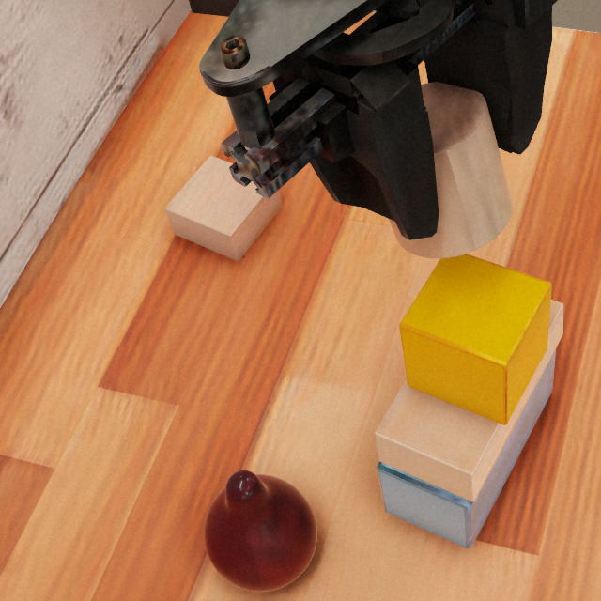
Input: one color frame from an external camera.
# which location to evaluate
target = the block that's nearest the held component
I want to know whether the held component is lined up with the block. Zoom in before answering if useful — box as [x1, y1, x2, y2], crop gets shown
[300, 100, 600, 400]
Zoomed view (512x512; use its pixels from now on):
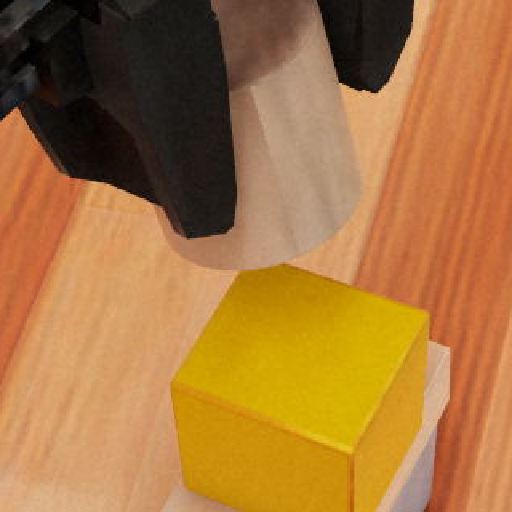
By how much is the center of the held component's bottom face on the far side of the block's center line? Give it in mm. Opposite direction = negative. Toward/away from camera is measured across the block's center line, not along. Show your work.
Bottom at (261, 202), block at (300, 346)
Gap along the axis ≈ 19.6 mm
Pushed straight on, it lands at (265, 288)
Its miss has a component of 59.9 px away from the camera
Scale that way ≈ 5.32 px/mm
Offset = 59.9 / 5.32 = 11.3 mm
So: 11.3
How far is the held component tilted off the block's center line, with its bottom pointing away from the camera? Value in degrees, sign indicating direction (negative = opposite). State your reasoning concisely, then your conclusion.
If it were straight, the held component would be seen about 41° from end-on
It's seen about 51° from end-on
Its tail end leans 51 - 41 = 10° away from the camera, so its bottom points towards the camera
So: -10
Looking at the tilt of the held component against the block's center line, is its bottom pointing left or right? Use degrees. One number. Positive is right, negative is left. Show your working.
Bottom at (261, 202)
10 mm back along its center line: (244, 148)
If it were straight, that would be at (259, 154)
The difference has a component of 14.4 px left
At about 7.28 px/mm, that's 14.4 / 7.28 = 2.0 mm
Its tail end leans asin(2.0 / 10) = 12° that way, so its bottom points right
So: 12
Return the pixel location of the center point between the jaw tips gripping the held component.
(234, 126)
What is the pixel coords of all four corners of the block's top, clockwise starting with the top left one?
(251, 247), (433, 309), (353, 455), (166, 384)
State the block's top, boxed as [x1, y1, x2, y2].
[166, 247, 433, 455]
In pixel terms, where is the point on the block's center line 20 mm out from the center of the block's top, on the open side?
(298, 260)
